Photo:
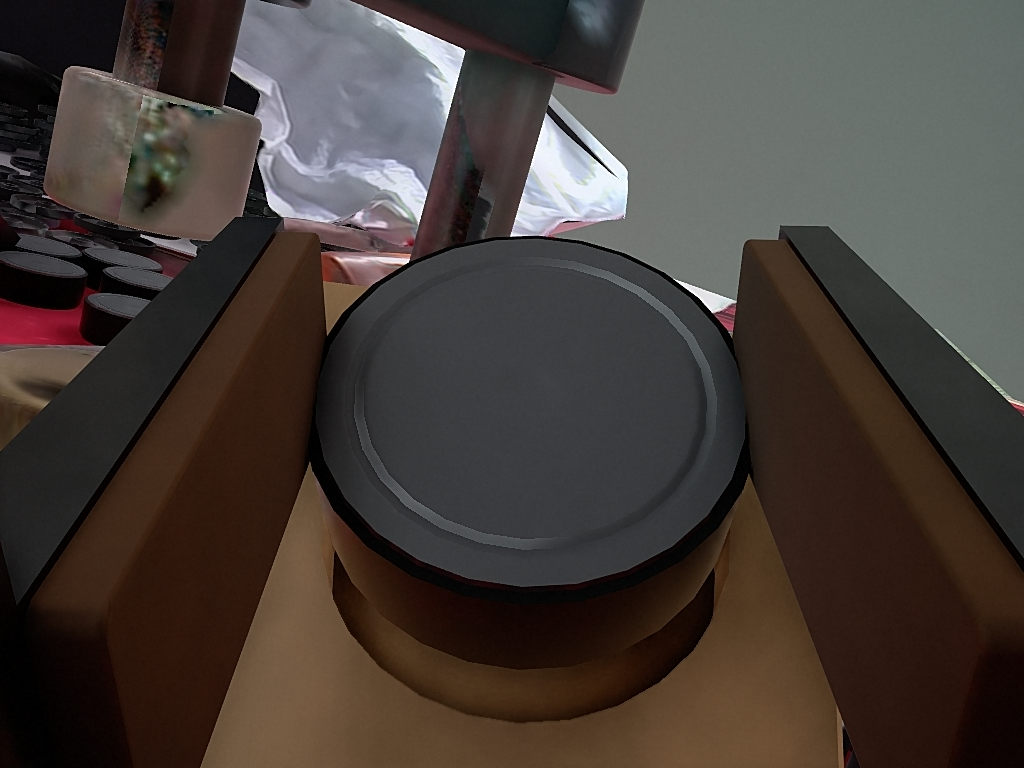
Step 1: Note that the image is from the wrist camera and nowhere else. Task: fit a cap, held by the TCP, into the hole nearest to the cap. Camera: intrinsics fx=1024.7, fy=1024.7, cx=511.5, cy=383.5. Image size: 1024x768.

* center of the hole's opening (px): [526, 521]
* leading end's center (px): [526, 486]
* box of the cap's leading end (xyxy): [330, 337, 723, 675]
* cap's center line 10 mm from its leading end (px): [529, 420]
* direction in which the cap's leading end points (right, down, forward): [-0.01, 0.60, 0.80]
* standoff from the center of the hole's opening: 8.7 mm
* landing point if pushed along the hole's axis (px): [524, 536]
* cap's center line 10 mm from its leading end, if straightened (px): [530, 419]
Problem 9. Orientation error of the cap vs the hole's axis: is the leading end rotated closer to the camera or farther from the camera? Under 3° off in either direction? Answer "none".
none
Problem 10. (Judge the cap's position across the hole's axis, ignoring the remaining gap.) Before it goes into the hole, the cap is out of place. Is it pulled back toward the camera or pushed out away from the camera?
Pulled back
